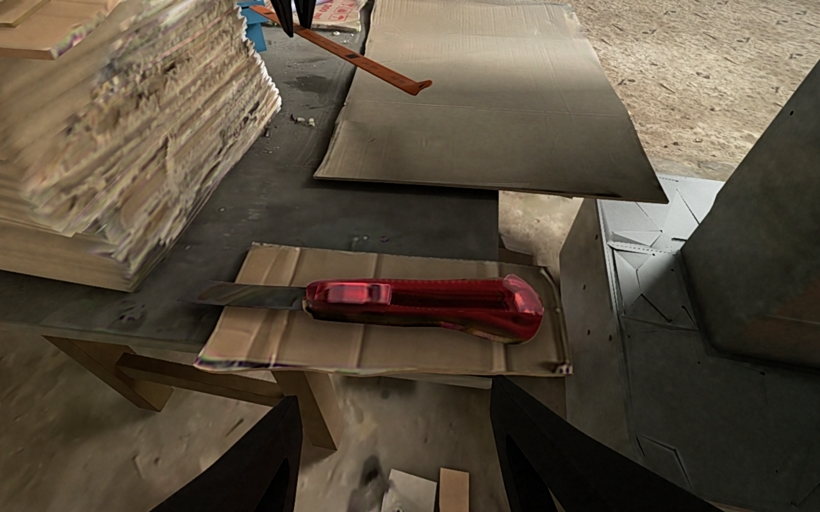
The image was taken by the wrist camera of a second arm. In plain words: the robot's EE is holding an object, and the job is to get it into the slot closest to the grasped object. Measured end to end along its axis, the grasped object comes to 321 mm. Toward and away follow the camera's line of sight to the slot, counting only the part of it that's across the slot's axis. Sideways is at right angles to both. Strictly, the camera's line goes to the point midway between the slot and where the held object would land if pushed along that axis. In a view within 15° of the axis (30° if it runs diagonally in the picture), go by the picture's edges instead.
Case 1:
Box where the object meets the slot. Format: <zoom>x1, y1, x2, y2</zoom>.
<zoom>200, 0, 300, 100</zoom>
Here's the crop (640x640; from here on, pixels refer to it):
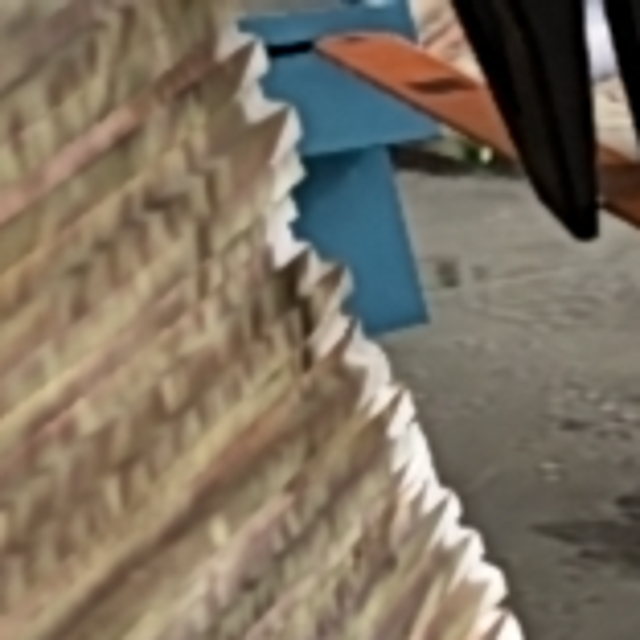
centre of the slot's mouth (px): (300, 47)
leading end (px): (345, 37)
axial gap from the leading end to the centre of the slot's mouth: 18 mm
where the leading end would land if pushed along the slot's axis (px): (313, 42)
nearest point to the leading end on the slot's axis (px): (332, 43)

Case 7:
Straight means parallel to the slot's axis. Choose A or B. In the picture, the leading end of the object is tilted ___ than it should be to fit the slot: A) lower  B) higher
B

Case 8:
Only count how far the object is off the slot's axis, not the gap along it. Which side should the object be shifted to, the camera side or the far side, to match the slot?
The camera side, 2 mm.
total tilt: 10 degrees
